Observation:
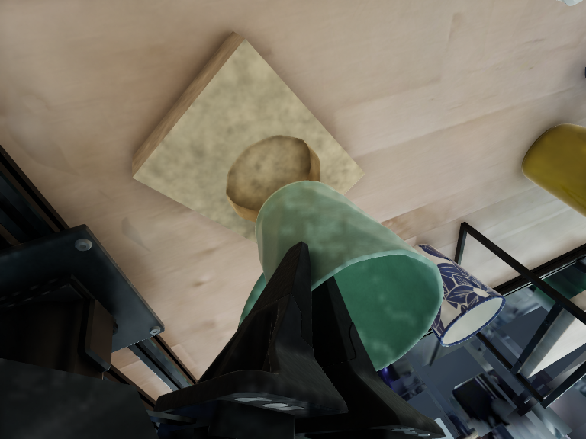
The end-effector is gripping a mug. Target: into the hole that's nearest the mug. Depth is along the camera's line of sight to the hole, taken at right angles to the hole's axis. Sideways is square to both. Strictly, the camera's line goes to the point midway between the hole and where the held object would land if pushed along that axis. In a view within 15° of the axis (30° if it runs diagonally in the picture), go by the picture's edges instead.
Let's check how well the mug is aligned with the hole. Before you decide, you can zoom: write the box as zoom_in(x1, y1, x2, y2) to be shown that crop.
zoom_in(120, 90, 450, 420)
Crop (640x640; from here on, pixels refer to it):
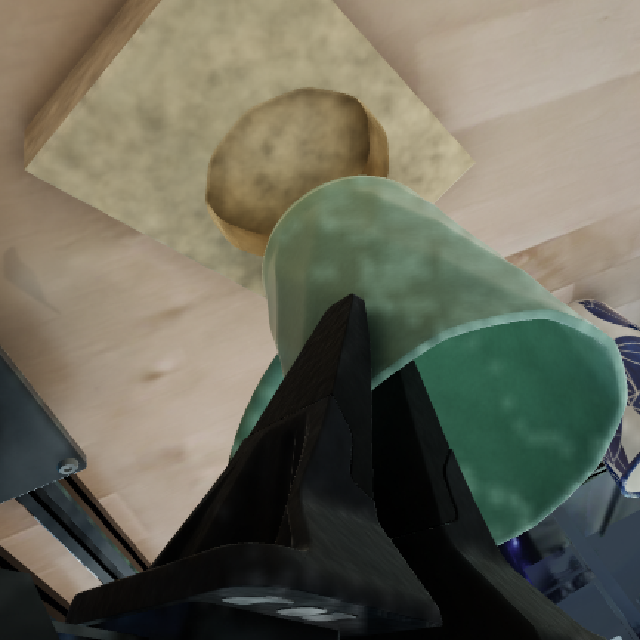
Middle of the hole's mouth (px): [302, 181]
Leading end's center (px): [350, 257]
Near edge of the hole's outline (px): [252, 106]
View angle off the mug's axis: 35.1 degrees
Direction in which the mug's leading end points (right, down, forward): [-0.29, -0.48, 0.83]
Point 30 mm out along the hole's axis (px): [331, 225]
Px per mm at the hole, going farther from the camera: 2.2
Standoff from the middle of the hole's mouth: 0.0198 m
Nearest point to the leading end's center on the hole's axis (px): [320, 209]
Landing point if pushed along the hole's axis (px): [331, 229]
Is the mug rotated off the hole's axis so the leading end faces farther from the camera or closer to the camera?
Farther
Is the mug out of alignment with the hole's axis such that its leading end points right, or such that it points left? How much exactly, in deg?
0.5 degrees right
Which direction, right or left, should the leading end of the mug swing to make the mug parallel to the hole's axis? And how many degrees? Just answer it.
0.5 degrees left
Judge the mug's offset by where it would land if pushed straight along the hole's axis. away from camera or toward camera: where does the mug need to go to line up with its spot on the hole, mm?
toward camera, 28.4 mm
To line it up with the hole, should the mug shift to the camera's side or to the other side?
the camera's side
